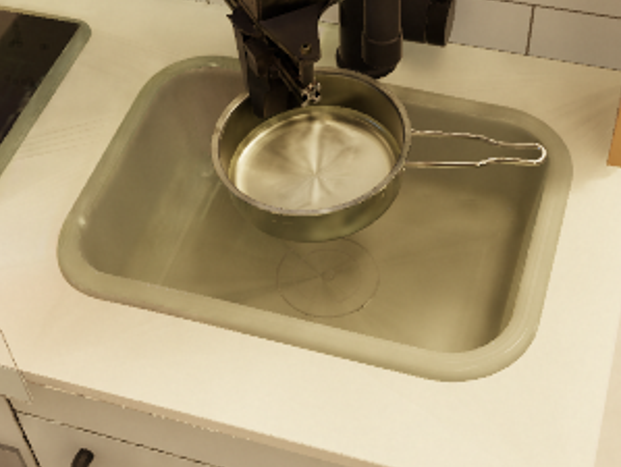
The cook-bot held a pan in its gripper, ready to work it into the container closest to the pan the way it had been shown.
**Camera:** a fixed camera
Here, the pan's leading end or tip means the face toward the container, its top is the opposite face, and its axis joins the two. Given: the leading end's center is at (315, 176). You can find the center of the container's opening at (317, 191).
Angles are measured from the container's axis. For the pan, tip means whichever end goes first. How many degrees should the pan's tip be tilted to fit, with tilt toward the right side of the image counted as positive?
-3.6°

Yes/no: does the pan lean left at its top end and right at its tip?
yes
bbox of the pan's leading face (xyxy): [231, 114, 402, 244]
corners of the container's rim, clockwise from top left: (175, 55), (563, 124), (503, 369), (54, 262)
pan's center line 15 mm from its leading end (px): (313, 157)
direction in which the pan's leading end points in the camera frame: [0.13, 0.62, 0.78]
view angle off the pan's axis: 41.4°
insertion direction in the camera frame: [0.07, 0.65, 0.76]
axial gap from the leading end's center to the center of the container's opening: 8.8 mm
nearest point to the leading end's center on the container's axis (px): (316, 179)
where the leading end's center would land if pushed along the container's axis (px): (316, 188)
